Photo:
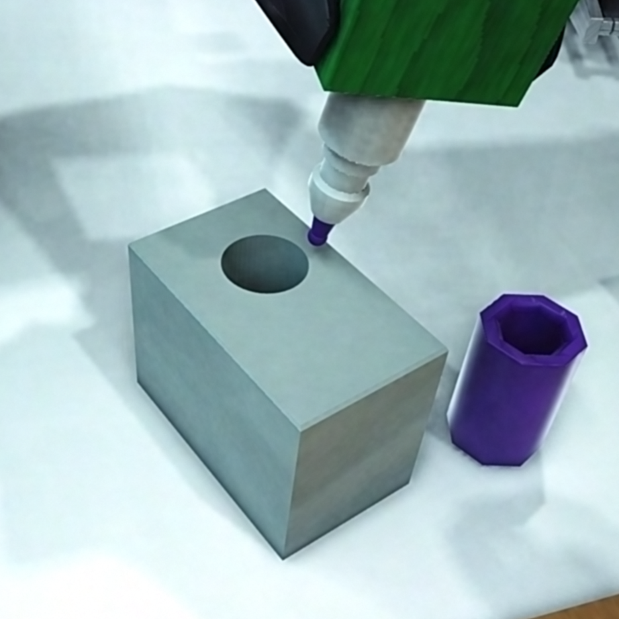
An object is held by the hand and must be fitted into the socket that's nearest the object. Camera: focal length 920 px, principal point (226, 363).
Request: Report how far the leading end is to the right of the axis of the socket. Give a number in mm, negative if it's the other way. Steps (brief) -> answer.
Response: Leading end at (314, 243), socket at (264, 263)
Gap along the axis ≈ 3.1 mm
Pushed straight in, it lands at (312, 256)
Its miss has a component of 47.1 px to the right
Scale that way ≈ 5.64 px/mm
Offset = 47.1 / 5.64 = 8.4 mm
=> 8.4

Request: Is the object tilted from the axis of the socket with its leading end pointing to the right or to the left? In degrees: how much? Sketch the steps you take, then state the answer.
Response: Leading end at (314, 243)
30 mm back along its center line: (374, 102)
If it were straight, that would be at (334, 91)
The difference has a component of 41.7 px to the right
At about 6.62 px/mm, that's 41.7 / 6.62 = 6.3 mm
Its top leans asin(6.3 / 30) = 12° that way, so its leading end points to the left
=> 12° left

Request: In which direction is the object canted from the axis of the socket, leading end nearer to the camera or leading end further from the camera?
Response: Further

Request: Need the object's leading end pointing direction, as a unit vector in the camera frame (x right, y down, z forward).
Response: [-0.23, 0.61, 0.76]

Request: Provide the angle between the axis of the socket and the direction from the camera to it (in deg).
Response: 49
